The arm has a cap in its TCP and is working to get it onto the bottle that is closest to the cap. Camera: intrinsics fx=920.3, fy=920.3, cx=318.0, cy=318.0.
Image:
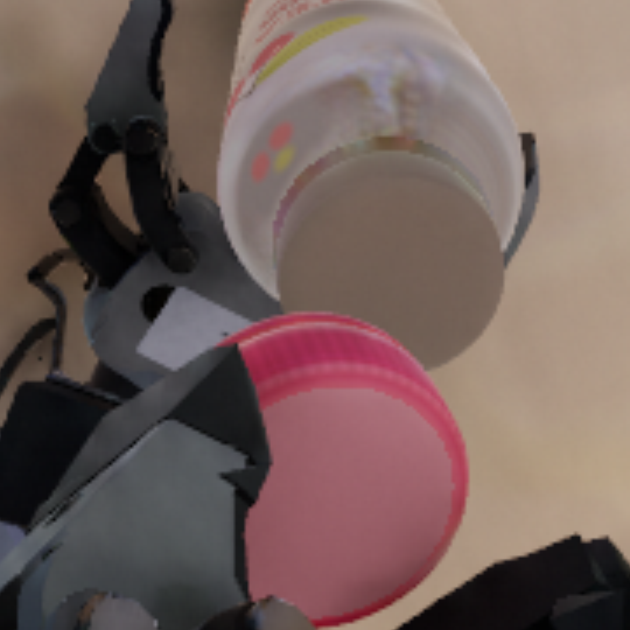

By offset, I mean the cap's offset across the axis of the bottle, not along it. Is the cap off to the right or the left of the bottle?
It's off to the left.
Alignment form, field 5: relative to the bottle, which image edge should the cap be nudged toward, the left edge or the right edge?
Right edge
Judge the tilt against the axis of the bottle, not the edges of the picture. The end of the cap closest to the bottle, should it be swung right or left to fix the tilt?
It should be swung right.
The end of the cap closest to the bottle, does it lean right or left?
It leans left.
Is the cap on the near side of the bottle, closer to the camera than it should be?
No
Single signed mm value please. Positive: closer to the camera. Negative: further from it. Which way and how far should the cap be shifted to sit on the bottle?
10.6
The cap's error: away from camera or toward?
Away from the camera.
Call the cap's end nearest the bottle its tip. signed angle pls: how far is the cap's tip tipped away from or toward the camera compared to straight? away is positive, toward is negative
+9°
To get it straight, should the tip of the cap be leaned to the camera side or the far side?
Lean it 9° to the camera side.
